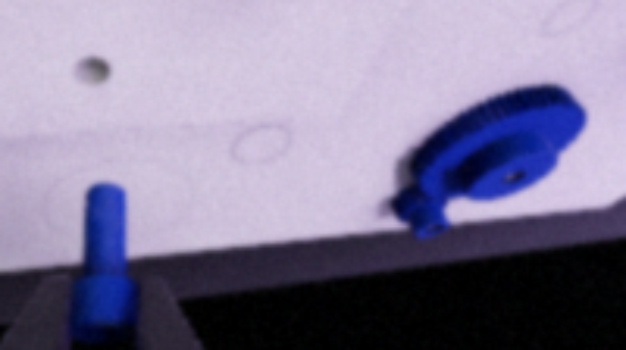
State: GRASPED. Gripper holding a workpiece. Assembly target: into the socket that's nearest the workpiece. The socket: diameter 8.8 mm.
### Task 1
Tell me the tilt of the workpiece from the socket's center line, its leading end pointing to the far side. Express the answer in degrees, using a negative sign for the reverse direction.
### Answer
1
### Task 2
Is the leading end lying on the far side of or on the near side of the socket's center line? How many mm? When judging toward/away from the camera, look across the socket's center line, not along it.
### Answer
2.2 mm to the near side
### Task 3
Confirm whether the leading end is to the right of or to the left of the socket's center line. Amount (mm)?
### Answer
0.3 mm left
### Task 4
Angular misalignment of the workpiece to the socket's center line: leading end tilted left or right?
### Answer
right
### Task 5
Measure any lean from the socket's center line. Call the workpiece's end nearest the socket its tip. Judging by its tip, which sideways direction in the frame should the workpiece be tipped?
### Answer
Left
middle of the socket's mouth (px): (91, 72)
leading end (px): (106, 194)
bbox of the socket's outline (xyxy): [73, 58, 110, 85]
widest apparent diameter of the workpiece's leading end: 41 px
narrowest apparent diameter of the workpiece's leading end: 23 px
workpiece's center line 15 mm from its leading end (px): (104, 261)
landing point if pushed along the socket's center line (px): (89, 65)
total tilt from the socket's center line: 7 deg
